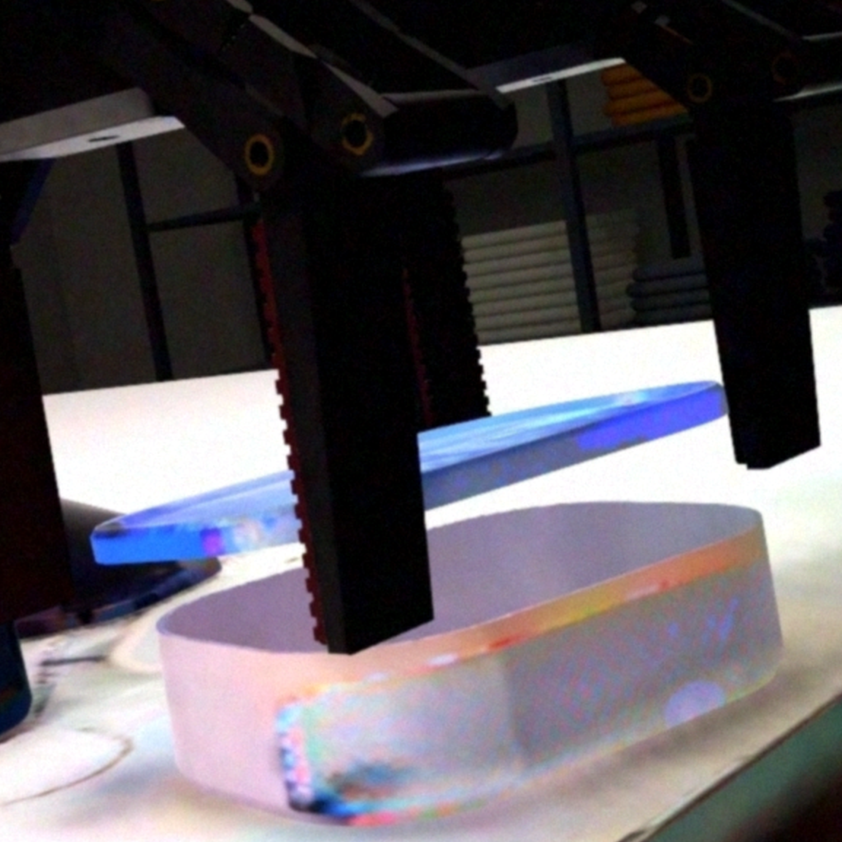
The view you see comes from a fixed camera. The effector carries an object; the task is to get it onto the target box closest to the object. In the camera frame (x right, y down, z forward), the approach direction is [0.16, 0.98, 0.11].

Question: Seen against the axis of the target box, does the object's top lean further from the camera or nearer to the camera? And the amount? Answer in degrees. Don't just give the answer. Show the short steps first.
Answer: If it were straight, the object would be seen about 82° from end-on
It's seen about 85° from end-on
Its top leans 85 - 82 = 3° further from the camera, so its lower end points nearer to the camera
Answer: 3° further
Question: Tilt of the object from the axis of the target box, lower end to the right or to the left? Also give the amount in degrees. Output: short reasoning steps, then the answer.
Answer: Lower end at (416, 482)
10 mm back along its center line: (406, 436)
If it were straight, that would be at (409, 436)
The difference has a component of 3.0 px to the left
At about 4.71 px/mm, that's 3.0 / 4.71 = 0.6 mm
Its top leans asin(0.6 / 10) = 3° that way, so its lower end points to the right
Answer: 3° right
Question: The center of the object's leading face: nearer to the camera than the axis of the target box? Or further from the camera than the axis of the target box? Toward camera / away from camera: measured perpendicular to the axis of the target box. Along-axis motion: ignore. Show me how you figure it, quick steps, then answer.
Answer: Lower end at (416, 482), target box at (462, 566)
Gap along the axis ≈ 20.4 mm
Pushed straight on, it lands at (431, 575)
Its miss has a component of 4.5 px nearer to the camera
Scale that way ≈ 0.9 px/mm
Offset = 4.5 / 0.9 = 5.0 mm
Answer: Nearer
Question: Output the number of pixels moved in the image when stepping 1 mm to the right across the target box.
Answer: 4.6
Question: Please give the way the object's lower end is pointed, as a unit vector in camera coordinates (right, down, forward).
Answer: [0.22, 0.97, 0.06]
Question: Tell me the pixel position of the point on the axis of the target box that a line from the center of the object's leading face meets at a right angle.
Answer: (447, 474)
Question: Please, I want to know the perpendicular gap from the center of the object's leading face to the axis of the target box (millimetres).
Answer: 8.5
